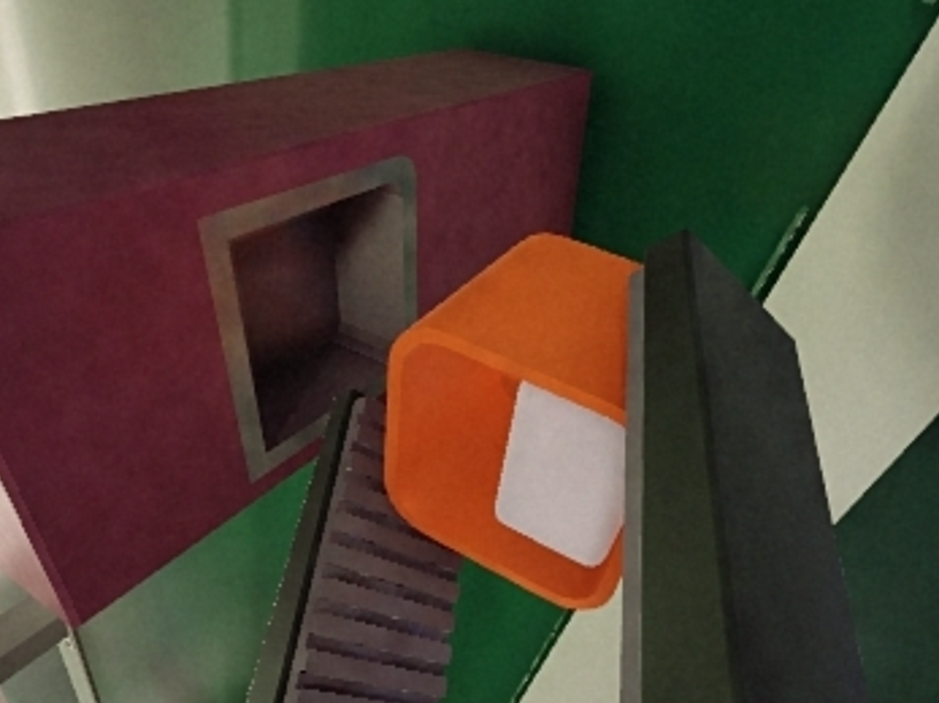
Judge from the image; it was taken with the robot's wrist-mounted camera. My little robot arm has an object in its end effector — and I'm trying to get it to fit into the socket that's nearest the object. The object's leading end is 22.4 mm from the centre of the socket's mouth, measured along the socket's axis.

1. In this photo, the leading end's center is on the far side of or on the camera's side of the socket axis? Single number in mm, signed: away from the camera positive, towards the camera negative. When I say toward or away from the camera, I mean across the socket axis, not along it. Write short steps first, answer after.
Leading end at [453, 361], socket at [335, 313]
Gap along the axis ≈ 22.4 mm
Pushed straight in, it lands at [334, 313]
Its miss has a component of 0.9 px towards the camera
Scale that way ≈ 4.3 px/mm
Offset = 0.9 / 4.3 = 0.2 mm
Answer: -0.2

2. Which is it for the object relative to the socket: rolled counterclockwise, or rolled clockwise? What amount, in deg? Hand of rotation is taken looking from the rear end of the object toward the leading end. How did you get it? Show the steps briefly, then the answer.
Across its leading end, its midline runs from [445, 433] to [463, 274]
Matched to the socket, that would run from [443, 435] to [465, 273]
So it's rolled about 2° counterclockwise
Answer: 2° counterclockwise

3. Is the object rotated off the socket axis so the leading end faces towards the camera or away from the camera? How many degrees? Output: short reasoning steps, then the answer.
If it were straight, the object would be seen about 61° from end-on
It's seen about 69° from end-on
Its rear end leans 69 - 61 = 8° away from the camera, so its leading end points towards the camera
Answer: 8° towards

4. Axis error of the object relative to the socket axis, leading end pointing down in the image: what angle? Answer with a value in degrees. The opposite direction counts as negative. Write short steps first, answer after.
Leading end at [453, 361]
20 mm back along its center line: [584, 418]
If it were straight, that would be at [581, 412]
The difference has a component of 4.9 px down in the image
At about 7.74 px/mm, that's 4.9 / 7.74 = 0.6 mm
Its rear end leans asin(0.6 / 20) = 2° that way, so its leading end points up in the image
Answer: -2
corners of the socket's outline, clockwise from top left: [227, 240], [401, 178], [405, 361], [265, 453]
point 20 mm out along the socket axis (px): [440, 355]
